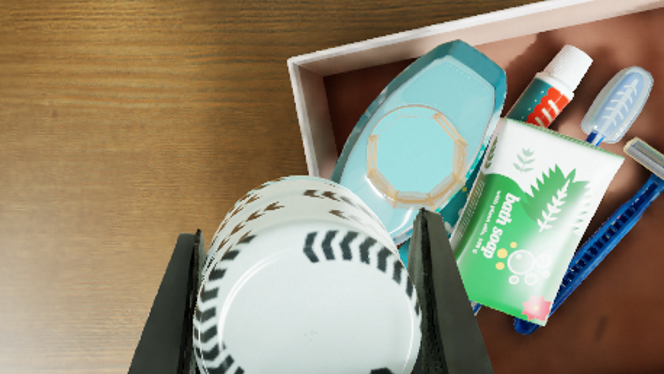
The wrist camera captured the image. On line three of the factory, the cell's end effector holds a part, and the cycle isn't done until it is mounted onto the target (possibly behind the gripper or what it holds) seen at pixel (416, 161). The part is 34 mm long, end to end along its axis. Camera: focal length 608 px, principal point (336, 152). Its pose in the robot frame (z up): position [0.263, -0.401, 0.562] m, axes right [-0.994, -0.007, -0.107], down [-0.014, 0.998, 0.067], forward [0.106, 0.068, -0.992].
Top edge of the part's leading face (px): (299, 174)
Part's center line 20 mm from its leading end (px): (304, 298)
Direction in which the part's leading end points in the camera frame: [-0.10, -0.12, 0.99]
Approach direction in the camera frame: [0.11, -0.07, 0.99]
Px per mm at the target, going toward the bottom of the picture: 4.0

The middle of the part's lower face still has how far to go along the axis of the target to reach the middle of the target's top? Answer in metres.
Can't tell exactly from nearly end-on: about 0.0360 to 0.0530 m. A side view would settle it.
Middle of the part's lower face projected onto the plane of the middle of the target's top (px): (327, 220)
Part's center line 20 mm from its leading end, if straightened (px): (278, 291)

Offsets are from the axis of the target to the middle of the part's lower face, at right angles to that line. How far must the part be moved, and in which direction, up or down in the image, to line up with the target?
15.3 mm up

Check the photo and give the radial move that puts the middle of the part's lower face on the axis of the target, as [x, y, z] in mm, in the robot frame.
[-22.4, -15.4, 0.0]

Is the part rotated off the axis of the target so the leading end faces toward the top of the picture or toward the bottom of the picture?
Up

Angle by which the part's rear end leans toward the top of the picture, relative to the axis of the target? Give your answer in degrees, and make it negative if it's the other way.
-3

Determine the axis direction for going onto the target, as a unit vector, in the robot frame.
[0.00, 0.00, -1.00]

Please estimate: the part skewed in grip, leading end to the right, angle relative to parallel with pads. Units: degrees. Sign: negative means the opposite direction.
0

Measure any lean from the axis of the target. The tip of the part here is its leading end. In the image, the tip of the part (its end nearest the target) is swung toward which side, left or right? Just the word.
left

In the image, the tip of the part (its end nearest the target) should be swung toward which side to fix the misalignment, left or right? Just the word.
right

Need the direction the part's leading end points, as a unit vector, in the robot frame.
[0.20, -0.05, -0.98]
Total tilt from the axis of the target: 12 degrees
